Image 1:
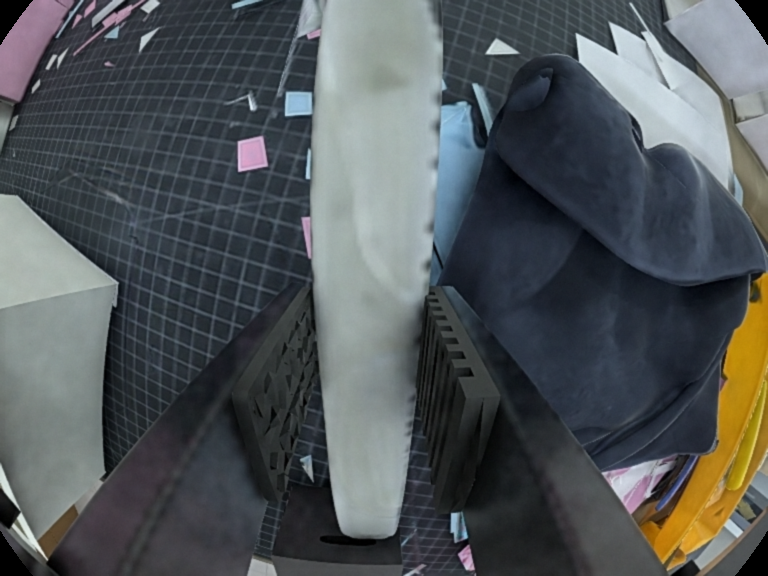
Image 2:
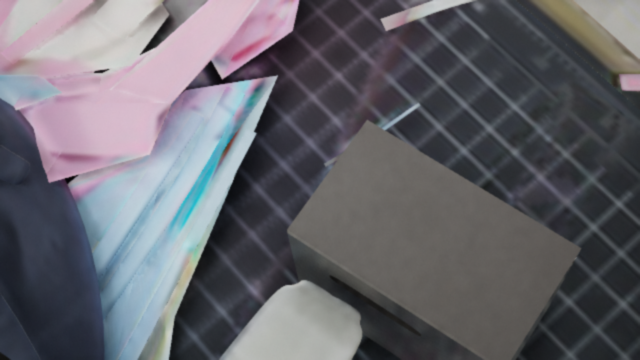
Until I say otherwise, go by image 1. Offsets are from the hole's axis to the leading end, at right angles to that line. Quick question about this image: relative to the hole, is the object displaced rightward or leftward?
It's displaced rightward.
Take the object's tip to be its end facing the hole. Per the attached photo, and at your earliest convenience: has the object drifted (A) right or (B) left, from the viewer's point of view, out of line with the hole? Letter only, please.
A
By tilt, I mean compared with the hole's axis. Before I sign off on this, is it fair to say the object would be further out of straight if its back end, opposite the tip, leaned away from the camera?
No
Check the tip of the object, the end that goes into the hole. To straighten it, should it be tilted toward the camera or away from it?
Toward the camera
